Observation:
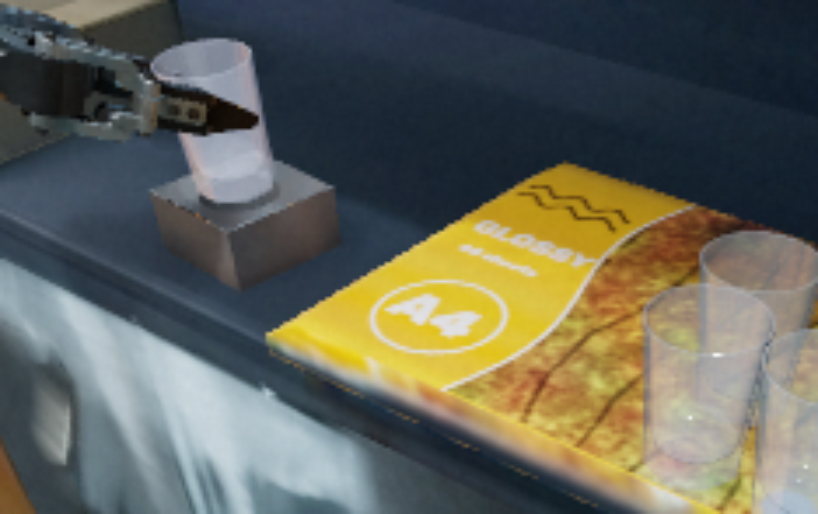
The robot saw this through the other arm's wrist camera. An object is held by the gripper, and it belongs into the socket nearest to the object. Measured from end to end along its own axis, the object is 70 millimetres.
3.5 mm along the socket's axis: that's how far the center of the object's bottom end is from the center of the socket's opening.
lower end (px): (238, 186)
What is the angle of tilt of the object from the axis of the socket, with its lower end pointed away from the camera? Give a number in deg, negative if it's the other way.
+1
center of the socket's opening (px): (239, 192)
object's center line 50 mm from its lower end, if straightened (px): (219, 95)
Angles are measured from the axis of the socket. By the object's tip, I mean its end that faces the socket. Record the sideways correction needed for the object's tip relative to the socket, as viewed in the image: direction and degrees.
Left, 4°
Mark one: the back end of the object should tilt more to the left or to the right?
right
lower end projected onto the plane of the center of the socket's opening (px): (240, 192)
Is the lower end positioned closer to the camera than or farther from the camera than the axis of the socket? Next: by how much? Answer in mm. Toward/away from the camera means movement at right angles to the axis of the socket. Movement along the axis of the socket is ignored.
Unclear from this view: somewhere between 3.0 mm closer and 15.0 mm farther. I'd look again from closer, or from another side.
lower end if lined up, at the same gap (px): (238, 186)
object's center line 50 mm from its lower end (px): (212, 97)
